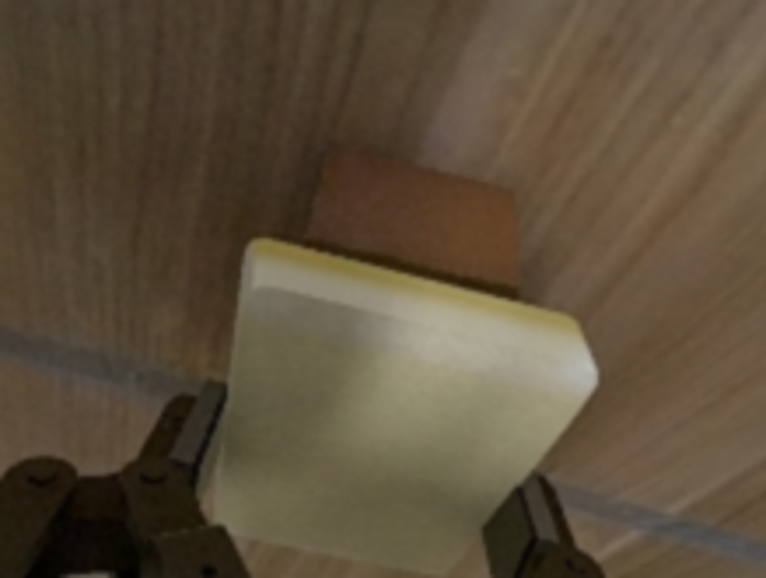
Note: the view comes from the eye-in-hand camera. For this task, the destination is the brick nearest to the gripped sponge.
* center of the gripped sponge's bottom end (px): [365, 413]
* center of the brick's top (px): [369, 386]
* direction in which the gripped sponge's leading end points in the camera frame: [0.10, -0.73, 0.68]
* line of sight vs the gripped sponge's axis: 53°
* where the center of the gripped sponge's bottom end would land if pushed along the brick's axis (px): [371, 368]
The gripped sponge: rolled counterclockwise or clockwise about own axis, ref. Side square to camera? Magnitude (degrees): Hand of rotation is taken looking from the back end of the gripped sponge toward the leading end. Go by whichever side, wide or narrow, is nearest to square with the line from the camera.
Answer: 9° clockwise
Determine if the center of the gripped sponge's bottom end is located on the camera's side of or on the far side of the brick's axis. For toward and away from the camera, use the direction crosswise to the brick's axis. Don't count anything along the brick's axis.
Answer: camera's side
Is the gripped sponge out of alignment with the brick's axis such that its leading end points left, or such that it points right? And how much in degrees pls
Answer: 0°
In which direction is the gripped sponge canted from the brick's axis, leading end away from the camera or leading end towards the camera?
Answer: away
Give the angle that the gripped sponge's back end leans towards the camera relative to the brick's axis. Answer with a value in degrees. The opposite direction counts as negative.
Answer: 3
